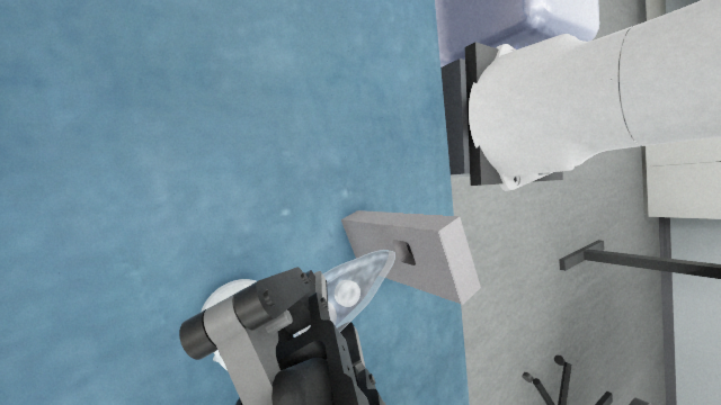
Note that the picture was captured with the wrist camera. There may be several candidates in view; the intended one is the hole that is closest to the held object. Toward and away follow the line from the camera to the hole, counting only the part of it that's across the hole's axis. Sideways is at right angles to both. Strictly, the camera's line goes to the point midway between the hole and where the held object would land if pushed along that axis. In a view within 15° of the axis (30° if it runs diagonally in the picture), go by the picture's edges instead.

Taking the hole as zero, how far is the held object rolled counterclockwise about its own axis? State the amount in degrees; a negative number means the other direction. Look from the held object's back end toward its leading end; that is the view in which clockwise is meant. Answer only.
+4
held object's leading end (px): [390, 251]
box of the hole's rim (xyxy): [391, 239, 416, 266]
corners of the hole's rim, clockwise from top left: [391, 239], [408, 242], [416, 266], [399, 261]
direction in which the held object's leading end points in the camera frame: [0.74, -0.51, 0.44]
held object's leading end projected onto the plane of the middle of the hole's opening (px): [399, 246]
